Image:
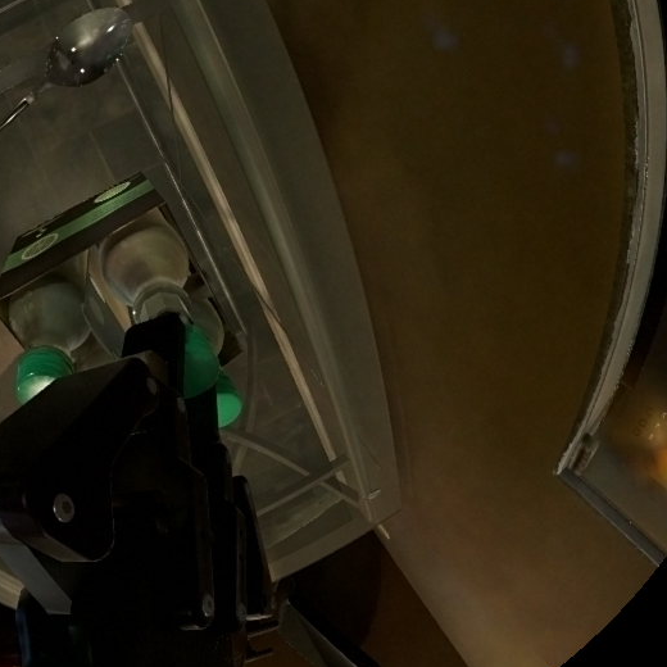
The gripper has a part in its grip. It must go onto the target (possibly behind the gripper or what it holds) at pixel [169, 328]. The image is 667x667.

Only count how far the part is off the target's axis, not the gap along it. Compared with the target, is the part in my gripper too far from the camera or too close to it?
It's too far from the camera.
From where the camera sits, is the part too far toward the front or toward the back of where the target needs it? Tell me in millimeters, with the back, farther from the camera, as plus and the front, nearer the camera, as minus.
+4.8 mm
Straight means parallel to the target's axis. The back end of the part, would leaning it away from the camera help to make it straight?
No
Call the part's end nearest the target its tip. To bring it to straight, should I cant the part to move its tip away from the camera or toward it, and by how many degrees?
Tip away from the camera, 4°
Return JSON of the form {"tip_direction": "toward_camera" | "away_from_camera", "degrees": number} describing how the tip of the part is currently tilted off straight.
{"tip_direction": "toward_camera", "degrees": 4}
